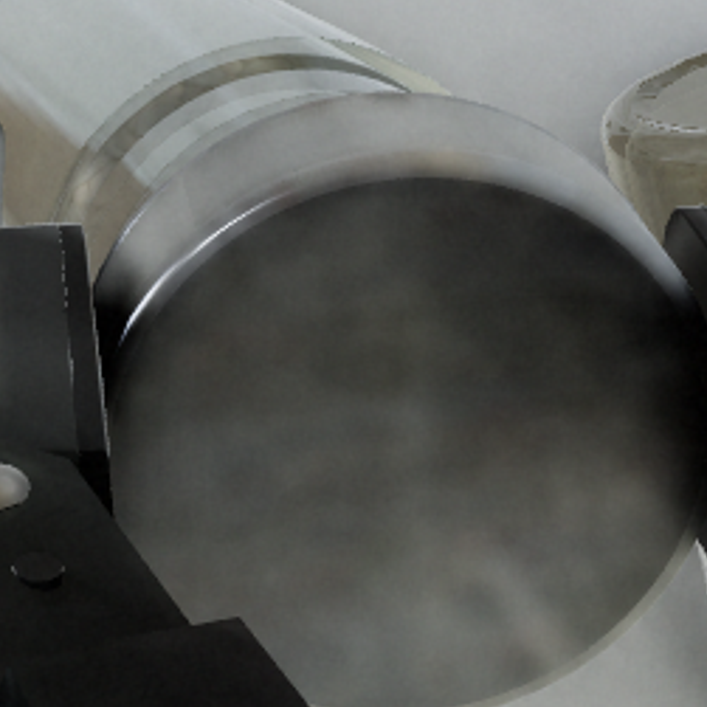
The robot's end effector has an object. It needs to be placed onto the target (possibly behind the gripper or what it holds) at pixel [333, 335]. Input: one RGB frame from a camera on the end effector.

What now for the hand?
Tilt the object's rear end 7° right and 9° up in the image, pivoting on its leading end. Then push it straight on.
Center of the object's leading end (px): [374, 373]
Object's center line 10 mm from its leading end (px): [400, 436]
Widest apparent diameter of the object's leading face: 607 px
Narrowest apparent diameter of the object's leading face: 538 px
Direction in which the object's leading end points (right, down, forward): [-0.01, -0.32, 0.95]
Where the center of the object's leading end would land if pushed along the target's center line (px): [336, 337]
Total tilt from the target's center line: 11°
